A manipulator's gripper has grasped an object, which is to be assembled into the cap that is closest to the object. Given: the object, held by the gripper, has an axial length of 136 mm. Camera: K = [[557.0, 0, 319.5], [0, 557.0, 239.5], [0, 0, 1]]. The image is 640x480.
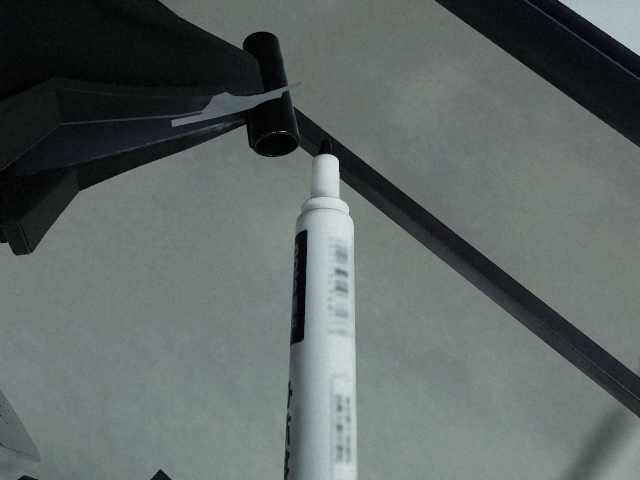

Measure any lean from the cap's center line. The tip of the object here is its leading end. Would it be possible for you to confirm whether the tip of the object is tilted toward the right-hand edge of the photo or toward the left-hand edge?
It is tilted toward the right-hand edge.
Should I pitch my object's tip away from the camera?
No.
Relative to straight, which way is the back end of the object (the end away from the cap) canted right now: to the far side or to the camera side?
Camera side
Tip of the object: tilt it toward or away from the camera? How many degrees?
Toward, 8°
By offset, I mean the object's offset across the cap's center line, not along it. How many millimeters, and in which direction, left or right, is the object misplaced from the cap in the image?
14.3 mm, right
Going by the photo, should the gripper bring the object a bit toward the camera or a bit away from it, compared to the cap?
A bit away from the camera, 5.9 mm.
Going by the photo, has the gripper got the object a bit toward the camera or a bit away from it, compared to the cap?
A bit toward the camera, 5.9 mm.
